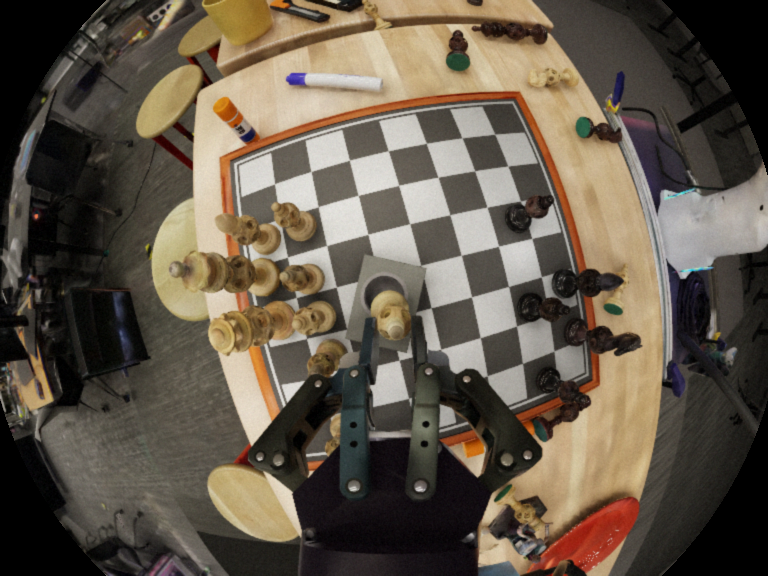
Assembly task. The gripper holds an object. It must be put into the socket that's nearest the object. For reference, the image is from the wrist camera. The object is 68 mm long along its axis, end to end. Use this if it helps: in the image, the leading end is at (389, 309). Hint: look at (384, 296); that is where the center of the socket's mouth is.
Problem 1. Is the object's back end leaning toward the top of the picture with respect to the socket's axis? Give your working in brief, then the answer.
Leading end at (389, 309)
50 mm back along its center line: (395, 325)
If it were straight, that would be at (389, 314)
The difference has a component of 11.3 px toward the bottom of the picture
At about 1.73 px/mm, that's 11.3 / 1.73 = 6.5 mm
Its back end leans asin(6.5 / 50) = 7° that way, so its leading end points toward the top of the picture
Final answer: No

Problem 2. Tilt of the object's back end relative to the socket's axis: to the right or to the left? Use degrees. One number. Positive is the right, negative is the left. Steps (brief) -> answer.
Leading end at (389, 309)
50 mm back along its center line: (395, 325)
If it were straight, that would be at (389, 314)
The difference has a component of 6.0 px to the right
At about 1.74 px/mm, that's 6.0 / 1.74 = 3.4 mm
Its back end leans asin(3.4 / 50) = 4° that way, so its leading end points to the left
Final answer: +4

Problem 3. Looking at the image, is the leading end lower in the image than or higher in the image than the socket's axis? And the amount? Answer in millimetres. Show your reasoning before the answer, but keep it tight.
Leading end at (389, 309), socket at (384, 296)
Gap along the axis ≈ 6.5 mm
Pushed straight in, it lands at (389, 308)
Its miss has a component of 12.2 px toward the bottom of the picture
Scale that way ≈ 1.28 px/mm
Offset = 12.2 / 1.28 = 9.5 mm
Final answer: Lower, 9.5 mm
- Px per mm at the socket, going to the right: 1.3
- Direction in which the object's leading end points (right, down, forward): [-0.05, -0.12, 0.99]
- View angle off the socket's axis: 1°
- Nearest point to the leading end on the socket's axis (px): (384, 296)
